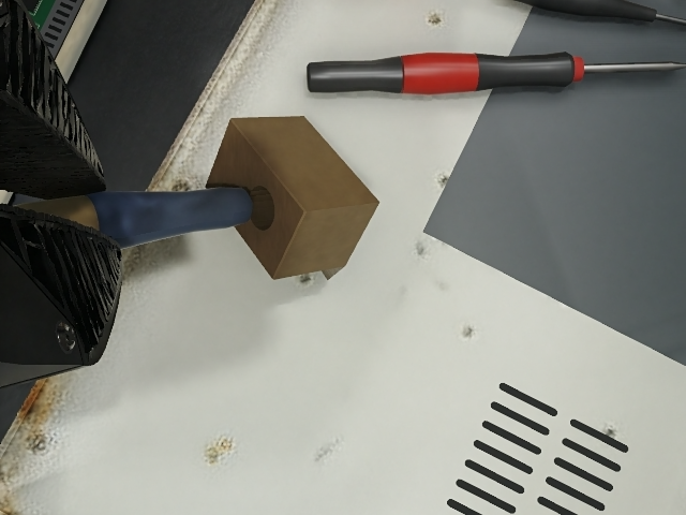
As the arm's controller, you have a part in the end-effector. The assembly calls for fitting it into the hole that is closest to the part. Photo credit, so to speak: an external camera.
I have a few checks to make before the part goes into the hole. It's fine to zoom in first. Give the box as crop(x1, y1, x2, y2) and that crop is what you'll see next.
crop(140, 90, 350, 300)
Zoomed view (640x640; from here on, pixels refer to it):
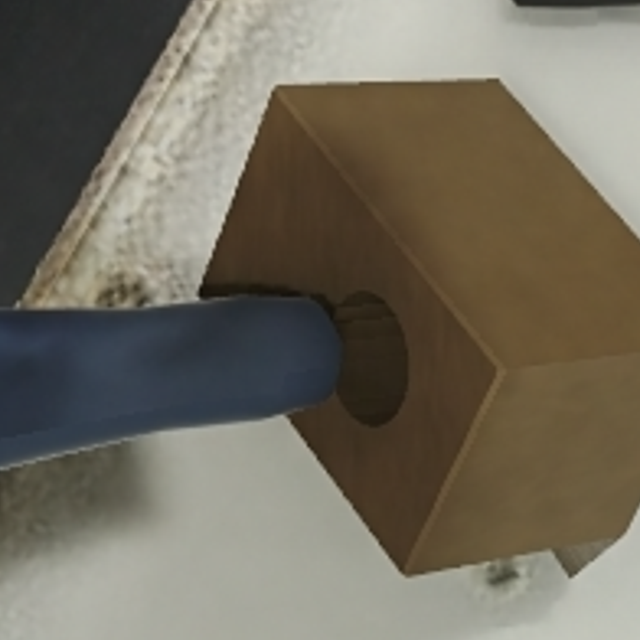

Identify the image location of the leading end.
(328, 349)

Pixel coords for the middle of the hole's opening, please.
(367, 359)

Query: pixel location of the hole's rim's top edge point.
(359, 291)

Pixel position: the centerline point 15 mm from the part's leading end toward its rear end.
(177, 367)

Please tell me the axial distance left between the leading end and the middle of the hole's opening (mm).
2.0

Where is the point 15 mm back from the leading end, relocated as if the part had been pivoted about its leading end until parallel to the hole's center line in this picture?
(180, 366)

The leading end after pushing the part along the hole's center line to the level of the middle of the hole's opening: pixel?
(346, 347)

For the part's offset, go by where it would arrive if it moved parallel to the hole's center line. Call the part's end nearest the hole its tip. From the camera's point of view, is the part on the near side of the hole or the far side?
The far side.

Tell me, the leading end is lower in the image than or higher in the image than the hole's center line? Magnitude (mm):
1.3 mm higher

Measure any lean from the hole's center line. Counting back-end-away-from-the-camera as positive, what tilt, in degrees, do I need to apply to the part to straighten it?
-2.1 degrees

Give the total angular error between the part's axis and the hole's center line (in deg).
2.1
